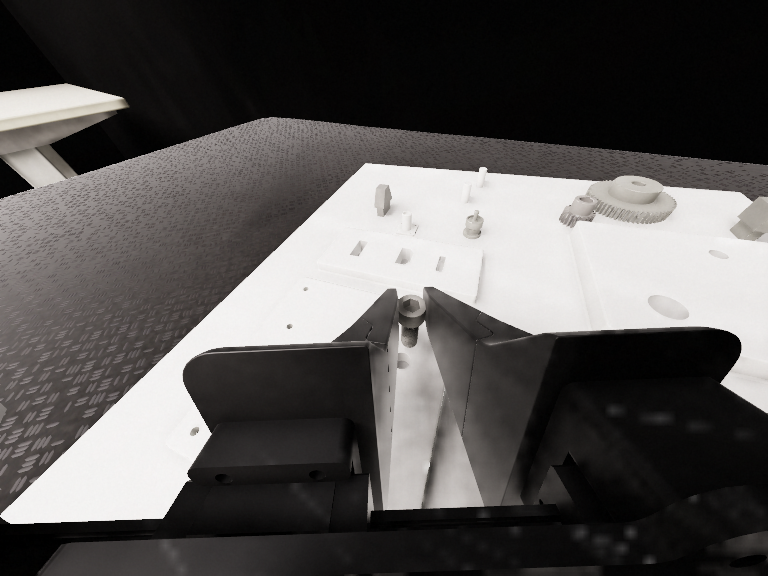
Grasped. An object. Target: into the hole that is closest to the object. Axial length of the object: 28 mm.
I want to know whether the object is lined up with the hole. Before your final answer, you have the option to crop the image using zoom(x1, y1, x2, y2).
zoom(360, 280, 460, 380)
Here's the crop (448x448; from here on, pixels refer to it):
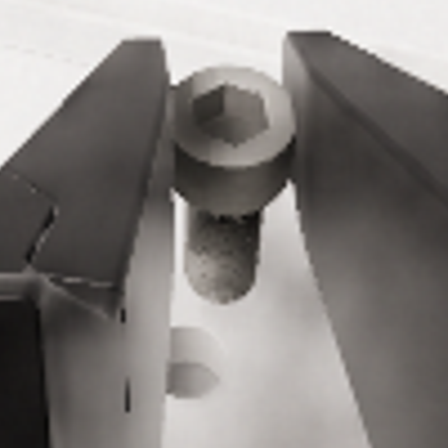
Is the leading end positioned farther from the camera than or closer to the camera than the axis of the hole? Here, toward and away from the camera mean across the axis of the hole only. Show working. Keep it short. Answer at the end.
Leading end at (219, 271), hole at (186, 360)
Gap along the axis ≈ 8.3 mm
Pushed straight in, it lands at (219, 308)
Its miss has a component of 53.5 px farther from the camera
Scale that way ≈ 7.84 px/mm
Offset = 53.5 / 7.84 = 6.8 mm
Answer: farther
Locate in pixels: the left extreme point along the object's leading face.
(183, 270)
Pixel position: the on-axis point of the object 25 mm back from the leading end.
(229, 133)
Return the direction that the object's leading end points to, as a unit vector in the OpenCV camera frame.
[0.04, 0.69, 0.72]
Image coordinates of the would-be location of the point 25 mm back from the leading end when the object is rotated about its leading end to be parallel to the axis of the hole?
(223, 135)
